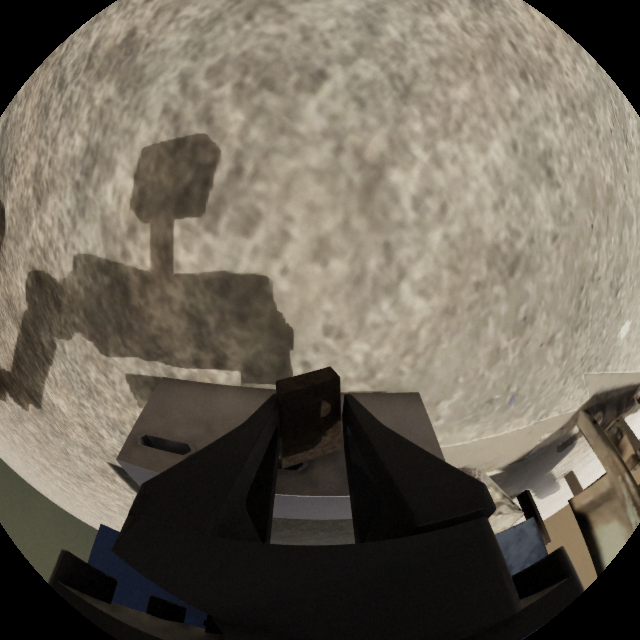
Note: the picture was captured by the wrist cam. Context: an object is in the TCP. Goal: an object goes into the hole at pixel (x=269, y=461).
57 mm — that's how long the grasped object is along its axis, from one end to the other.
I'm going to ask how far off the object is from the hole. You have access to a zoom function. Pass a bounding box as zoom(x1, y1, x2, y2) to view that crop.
zoom(180, 270, 410, 500)
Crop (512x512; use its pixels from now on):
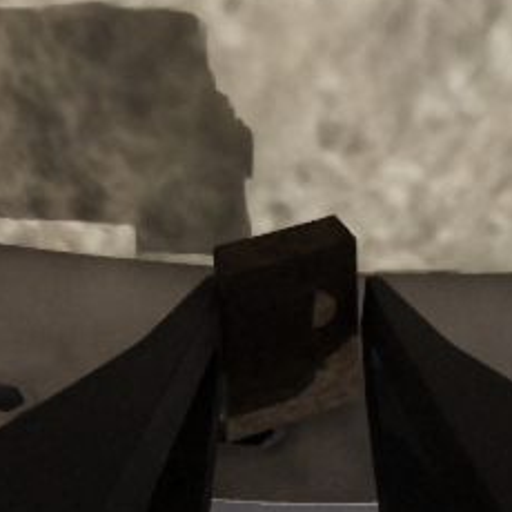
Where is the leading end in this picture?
[294, 419]
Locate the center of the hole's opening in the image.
[200, 427]
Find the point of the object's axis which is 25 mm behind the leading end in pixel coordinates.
[291, 355]
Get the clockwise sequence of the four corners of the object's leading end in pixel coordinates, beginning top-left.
[226, 439], [355, 395], [357, 398], [228, 443]
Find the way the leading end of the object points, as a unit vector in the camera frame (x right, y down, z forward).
[0.00, 0.90, 0.44]
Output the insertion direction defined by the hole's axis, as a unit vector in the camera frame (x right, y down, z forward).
[-0.07, 0.87, 0.49]
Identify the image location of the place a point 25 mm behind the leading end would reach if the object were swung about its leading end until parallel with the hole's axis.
[299, 361]
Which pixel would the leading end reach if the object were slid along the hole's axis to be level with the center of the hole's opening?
[293, 429]
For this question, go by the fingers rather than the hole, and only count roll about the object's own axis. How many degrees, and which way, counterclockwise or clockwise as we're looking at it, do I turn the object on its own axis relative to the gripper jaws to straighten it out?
23 degrees clockwise
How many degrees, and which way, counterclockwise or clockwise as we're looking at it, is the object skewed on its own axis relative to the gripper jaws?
23 degrees counterclockwise
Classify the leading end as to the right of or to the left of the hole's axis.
right
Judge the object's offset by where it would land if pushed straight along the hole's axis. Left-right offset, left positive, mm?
-23 mm
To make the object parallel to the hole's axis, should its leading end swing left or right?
left
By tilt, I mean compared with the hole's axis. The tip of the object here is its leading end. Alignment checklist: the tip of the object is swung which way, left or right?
right
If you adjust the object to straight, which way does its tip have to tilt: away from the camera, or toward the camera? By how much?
Away from the camera, 4 degrees
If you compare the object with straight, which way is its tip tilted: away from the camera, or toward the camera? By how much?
Toward the camera, 4 degrees
